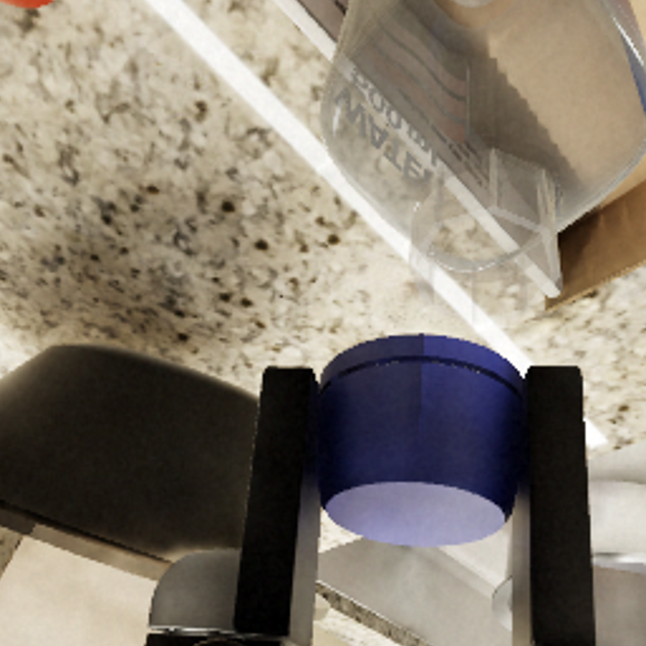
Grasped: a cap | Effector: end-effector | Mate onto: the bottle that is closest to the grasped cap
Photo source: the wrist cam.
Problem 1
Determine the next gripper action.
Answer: Tilt the cap's back end 10° closer to the camera, pivoting on its leading end. Shift the cap 9.6 mm right and 2.3 mm closer to the camera. Then slide it straight on.
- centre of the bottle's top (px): [483, 271]
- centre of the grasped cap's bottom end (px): [419, 387]
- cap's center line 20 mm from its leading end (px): [413, 507]
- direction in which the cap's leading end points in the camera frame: [0.10, -0.88, 0.47]
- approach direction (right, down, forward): [0.13, -0.78, 0.61]
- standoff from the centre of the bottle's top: 25.2 mm
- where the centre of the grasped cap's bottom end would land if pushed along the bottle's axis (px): [427, 281]
